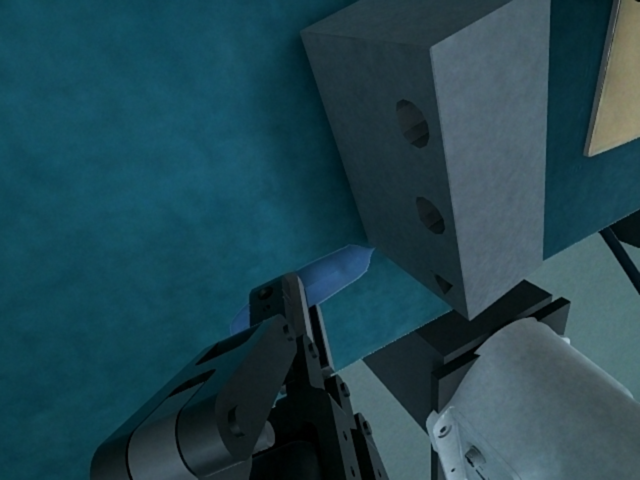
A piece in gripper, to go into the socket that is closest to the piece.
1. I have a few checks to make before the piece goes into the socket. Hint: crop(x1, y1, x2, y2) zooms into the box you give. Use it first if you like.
crop(260, 90, 500, 330)
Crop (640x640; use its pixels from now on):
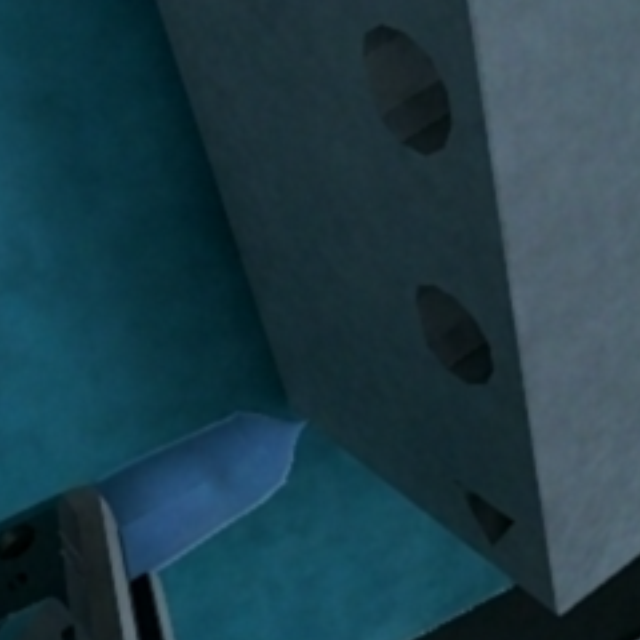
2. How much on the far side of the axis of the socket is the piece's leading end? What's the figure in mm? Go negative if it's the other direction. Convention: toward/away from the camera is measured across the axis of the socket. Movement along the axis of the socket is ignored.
4.4
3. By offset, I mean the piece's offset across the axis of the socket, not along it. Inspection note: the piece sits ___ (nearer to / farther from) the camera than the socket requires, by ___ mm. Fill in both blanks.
Farther from, 4.4 mm
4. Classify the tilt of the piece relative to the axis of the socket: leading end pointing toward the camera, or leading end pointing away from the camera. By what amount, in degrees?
Toward, 11°
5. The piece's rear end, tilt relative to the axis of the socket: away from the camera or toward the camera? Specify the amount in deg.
Away, 11°
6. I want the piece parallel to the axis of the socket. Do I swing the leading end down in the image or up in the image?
Up
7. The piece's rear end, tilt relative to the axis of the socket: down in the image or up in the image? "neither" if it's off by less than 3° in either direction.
Up
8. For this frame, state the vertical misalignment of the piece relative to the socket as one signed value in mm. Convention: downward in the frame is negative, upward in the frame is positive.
+1.8 mm
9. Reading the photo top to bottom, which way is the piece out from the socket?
Toward the top
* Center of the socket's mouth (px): (451, 336)
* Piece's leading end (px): (308, 420)
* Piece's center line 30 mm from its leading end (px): (144, 515)
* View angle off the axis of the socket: 64°
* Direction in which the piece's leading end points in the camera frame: [0.86, -0.50, 0.02]
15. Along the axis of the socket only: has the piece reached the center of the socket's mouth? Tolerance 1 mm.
No
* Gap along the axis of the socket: 26.3 mm
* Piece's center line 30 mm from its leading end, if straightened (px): (153, 525)
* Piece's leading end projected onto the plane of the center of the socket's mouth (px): (434, 334)
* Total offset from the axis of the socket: 4.8 mm
